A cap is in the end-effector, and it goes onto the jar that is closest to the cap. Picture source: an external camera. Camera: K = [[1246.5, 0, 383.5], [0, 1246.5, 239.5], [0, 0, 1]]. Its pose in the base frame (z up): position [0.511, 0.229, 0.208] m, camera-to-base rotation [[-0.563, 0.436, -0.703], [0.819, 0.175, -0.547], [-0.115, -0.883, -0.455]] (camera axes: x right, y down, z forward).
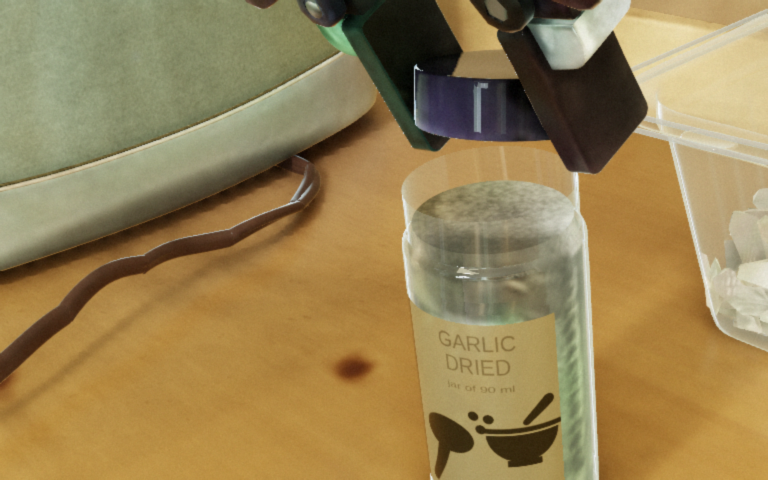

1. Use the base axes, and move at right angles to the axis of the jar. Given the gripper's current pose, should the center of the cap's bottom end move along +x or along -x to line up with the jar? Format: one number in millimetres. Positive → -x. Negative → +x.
-10.0
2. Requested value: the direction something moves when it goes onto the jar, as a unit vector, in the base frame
[0.00, 0.00, -1.00]
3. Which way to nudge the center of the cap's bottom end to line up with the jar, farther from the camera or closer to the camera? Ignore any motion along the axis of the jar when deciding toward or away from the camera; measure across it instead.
closer
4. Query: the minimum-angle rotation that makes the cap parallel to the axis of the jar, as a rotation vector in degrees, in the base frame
[-2, 11, 0]
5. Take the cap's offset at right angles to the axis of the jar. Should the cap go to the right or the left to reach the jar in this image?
The left
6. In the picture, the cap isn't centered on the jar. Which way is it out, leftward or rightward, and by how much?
Rightward, 6.7 mm
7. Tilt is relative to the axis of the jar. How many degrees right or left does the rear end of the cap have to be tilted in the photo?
4° left.
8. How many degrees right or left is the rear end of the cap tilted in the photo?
4° right.
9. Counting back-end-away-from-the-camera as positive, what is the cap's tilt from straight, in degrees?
11 degrees
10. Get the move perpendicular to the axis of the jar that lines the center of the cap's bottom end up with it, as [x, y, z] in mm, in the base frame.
[10.0, -1.8, 0.0]
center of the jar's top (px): [492, 215]
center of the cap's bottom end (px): [514, 120]
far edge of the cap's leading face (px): [511, 102]
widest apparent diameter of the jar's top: 163 px
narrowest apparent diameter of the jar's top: 72 px
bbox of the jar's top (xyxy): [412, 181, 573, 253]
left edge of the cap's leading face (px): [415, 122]
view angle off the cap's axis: 79 degrees
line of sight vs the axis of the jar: 64 degrees
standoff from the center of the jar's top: 19.2 mm
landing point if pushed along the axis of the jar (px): [520, 198]
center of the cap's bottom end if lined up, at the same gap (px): [485, 136]
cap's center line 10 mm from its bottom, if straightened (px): [511, 78]
